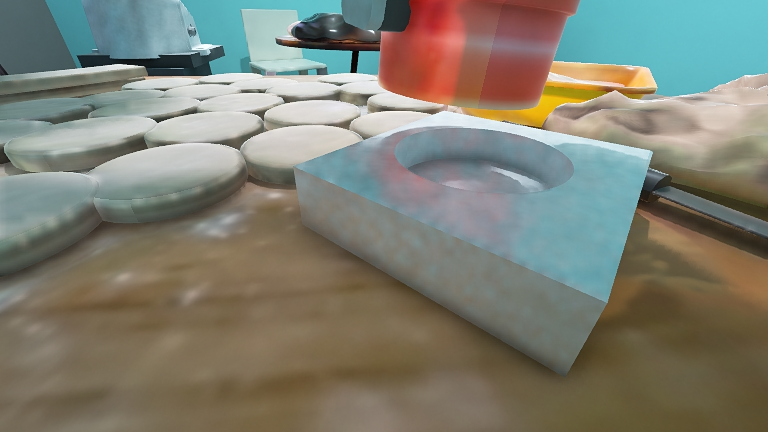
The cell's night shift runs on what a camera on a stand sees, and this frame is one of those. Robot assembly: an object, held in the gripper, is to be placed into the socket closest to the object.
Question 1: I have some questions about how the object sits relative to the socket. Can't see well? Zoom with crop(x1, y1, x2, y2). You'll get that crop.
crop(320, 0, 710, 390)
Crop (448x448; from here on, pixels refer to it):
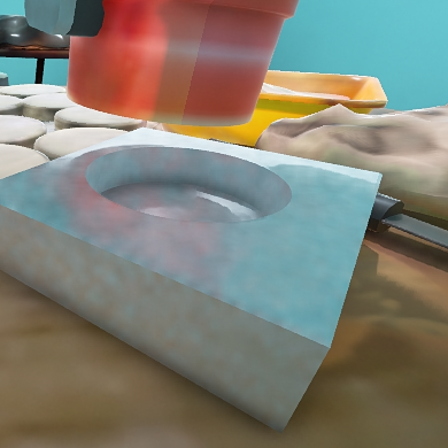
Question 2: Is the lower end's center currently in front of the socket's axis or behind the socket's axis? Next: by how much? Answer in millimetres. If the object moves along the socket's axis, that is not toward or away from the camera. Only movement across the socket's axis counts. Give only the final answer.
behind, 13.6 mm
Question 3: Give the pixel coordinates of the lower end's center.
(155, 103)
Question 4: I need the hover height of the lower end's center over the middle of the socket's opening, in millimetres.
21.2 mm
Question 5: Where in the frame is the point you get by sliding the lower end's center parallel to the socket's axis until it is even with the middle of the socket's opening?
(148, 160)
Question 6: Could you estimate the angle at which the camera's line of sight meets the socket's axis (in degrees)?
70°
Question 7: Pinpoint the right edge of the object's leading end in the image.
(250, 116)
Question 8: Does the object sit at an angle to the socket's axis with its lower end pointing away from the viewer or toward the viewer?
toward
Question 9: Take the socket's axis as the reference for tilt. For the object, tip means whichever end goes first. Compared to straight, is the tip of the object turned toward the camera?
Yes
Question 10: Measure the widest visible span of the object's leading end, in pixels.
186 px
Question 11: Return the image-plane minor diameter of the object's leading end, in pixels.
30 px
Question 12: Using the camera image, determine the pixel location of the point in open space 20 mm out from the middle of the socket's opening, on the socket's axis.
(193, 117)
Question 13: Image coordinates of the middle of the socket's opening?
(182, 175)
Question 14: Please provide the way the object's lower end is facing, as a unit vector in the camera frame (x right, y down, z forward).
[-0.09, 0.85, 0.53]
